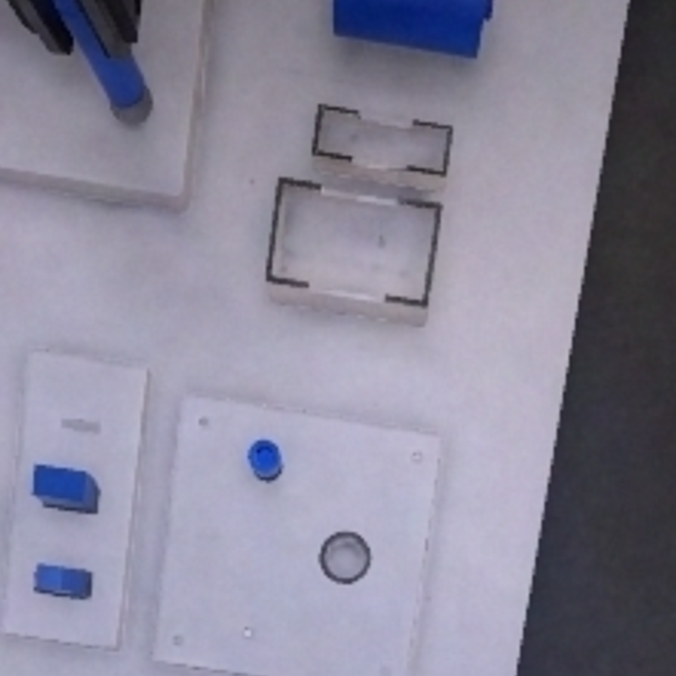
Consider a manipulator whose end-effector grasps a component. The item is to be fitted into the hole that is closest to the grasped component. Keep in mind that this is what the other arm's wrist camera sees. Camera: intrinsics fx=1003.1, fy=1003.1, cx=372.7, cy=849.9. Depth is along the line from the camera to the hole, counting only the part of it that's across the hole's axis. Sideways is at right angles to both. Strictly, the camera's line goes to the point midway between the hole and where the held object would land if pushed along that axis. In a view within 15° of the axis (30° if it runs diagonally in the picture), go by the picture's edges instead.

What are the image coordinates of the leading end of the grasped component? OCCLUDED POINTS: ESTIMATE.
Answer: (125, 87)
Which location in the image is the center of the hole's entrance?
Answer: (130, 101)
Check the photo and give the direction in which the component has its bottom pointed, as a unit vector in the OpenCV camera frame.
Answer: [0.11, -0.09, 0.99]
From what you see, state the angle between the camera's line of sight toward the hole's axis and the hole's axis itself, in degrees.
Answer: 30
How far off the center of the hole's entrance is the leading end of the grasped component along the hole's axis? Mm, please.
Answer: 9.3 mm
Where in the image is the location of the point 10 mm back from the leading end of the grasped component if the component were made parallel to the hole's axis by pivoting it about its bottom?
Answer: (119, 70)
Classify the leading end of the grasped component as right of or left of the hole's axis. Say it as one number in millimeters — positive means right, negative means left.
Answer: 0.2
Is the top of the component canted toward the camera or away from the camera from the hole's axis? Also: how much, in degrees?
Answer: 5° away
